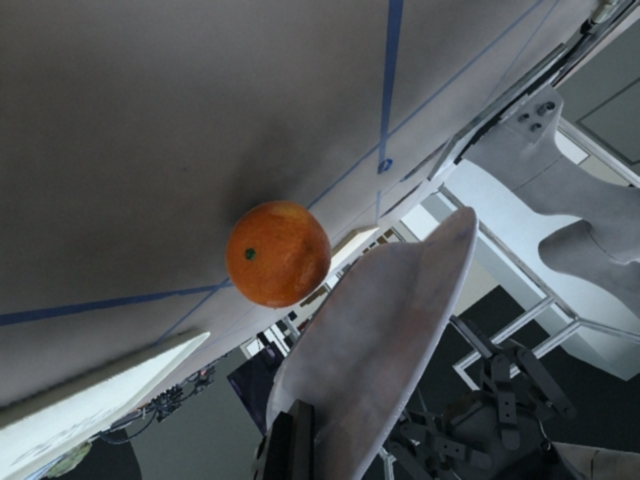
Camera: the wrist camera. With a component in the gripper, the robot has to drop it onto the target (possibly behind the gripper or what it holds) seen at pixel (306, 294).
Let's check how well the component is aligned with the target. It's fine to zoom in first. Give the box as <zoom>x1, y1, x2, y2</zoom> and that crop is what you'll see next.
<zoom>220, 200, 460, 440</zoom>
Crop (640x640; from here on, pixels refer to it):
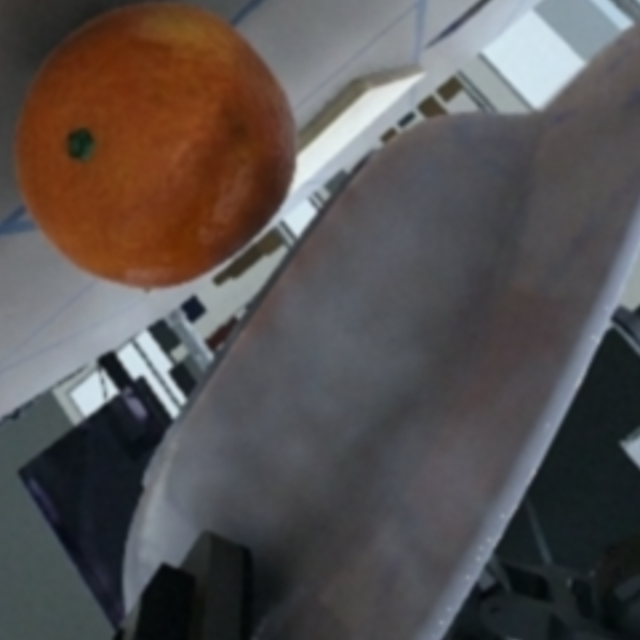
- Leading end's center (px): (270, 306)
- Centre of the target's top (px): (230, 252)
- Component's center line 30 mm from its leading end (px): (364, 377)
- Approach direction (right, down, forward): [-0.63, -0.75, 0.21]
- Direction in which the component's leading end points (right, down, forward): [-0.81, -0.54, 0.24]
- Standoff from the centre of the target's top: 17.9 mm
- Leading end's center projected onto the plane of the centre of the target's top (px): (230, 253)
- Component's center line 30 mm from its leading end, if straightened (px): (342, 400)
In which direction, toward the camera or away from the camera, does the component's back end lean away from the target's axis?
Toward
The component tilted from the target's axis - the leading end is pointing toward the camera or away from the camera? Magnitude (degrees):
Away, 6°
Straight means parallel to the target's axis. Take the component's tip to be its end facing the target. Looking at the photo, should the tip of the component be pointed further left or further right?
It should be pointed further right.
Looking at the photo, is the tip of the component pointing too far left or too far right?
It's pointing too far left.
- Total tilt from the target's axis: 16°
